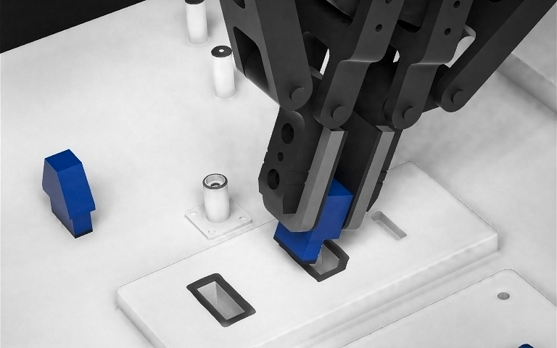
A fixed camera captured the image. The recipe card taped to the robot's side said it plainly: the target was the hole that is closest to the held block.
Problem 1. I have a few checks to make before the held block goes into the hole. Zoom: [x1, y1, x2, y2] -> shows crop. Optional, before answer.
[250, 200, 380, 330]
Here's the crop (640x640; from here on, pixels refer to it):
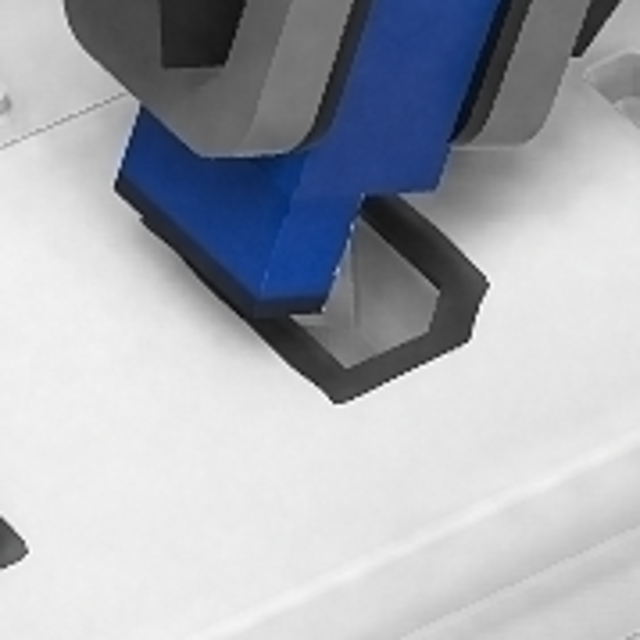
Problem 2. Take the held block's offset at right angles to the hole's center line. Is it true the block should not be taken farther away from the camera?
No
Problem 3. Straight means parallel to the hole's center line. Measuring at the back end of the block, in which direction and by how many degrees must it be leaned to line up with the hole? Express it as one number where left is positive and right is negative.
+19.7°
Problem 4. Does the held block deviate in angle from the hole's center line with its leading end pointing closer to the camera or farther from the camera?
Closer
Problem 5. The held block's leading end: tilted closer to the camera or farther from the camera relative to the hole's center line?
Closer
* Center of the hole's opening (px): [332, 268]
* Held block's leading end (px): [228, 249]
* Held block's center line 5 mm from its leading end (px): [251, 183]
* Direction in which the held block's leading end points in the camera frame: [-0.28, 0.87, 0.39]
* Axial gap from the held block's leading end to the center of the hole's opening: 5 mm
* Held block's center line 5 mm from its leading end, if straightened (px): [225, 190]
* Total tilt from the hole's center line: 23.2 degrees
